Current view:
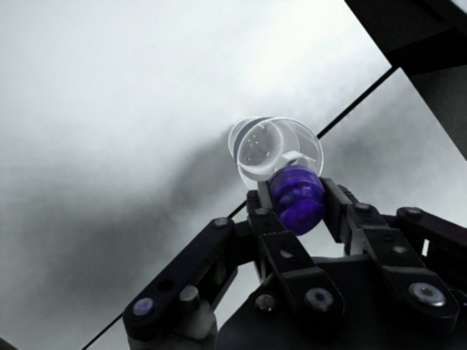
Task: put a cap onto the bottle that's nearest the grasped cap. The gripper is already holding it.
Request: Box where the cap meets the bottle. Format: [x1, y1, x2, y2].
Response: [230, 130, 340, 240]
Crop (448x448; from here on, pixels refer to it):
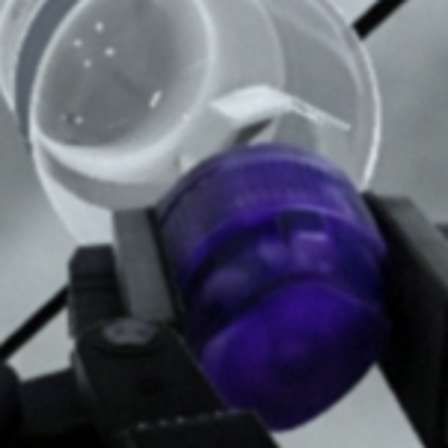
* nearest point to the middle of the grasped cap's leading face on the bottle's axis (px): (317, 204)
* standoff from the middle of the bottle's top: 15.0 mm
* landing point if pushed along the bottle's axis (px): (230, 213)

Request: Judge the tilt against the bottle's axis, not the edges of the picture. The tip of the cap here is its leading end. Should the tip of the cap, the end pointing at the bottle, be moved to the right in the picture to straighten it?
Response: No
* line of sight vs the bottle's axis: 22 deg

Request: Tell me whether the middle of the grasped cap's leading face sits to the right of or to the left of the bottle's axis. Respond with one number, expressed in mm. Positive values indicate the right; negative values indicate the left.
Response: -8.9
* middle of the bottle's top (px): (286, 182)

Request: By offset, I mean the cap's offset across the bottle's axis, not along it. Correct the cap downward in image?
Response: No

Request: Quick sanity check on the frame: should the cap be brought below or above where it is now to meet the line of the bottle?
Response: Above
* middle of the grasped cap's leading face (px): (256, 238)

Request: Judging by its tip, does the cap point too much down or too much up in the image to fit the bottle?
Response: up

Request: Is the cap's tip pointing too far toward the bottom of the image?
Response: No
